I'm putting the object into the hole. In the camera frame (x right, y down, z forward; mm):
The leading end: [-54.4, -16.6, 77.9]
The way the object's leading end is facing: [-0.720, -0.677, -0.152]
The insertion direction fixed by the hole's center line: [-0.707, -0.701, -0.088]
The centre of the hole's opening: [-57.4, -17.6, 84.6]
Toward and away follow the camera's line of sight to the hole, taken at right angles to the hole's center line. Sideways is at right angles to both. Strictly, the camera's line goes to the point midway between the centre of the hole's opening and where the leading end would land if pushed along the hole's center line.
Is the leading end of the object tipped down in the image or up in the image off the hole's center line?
Down
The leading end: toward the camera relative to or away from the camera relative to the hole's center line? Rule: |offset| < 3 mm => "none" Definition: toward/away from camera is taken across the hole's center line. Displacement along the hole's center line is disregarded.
Toward
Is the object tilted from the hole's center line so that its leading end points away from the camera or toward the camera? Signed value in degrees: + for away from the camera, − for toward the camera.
-3
